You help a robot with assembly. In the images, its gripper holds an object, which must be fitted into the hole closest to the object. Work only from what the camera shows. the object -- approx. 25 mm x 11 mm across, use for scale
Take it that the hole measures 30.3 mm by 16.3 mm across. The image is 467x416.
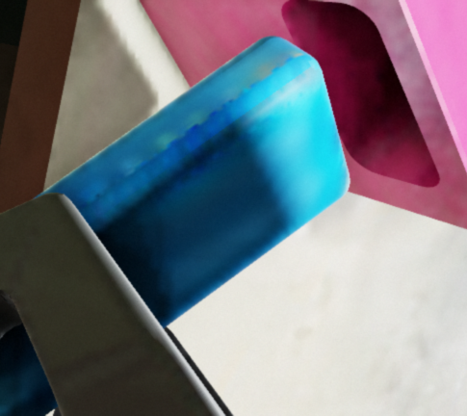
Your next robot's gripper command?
Swing the object's back end 8.8 degrees toward the bottom of the picture and 6.7 degrees nearer to the camera, pivoting on its leading end. Turn it 13.4 degrees anticlockwise, as seen from its back end. Shift the object 2.6 mm toward the bottom of the picture. Then push it straight in.
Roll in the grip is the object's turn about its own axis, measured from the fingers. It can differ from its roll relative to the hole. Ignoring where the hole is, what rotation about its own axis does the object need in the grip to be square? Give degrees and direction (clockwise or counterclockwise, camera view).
4.4° counterclockwise
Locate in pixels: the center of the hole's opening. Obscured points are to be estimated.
(360, 96)
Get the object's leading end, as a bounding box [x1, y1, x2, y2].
[273, 22, 360, 190]
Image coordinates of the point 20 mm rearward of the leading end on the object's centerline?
(194, 199)
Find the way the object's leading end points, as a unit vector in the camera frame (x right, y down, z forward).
[0.81, -0.58, 0.10]
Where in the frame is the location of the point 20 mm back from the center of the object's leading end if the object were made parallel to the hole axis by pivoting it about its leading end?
(213, 214)
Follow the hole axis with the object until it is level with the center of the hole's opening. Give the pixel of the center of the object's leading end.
(345, 83)
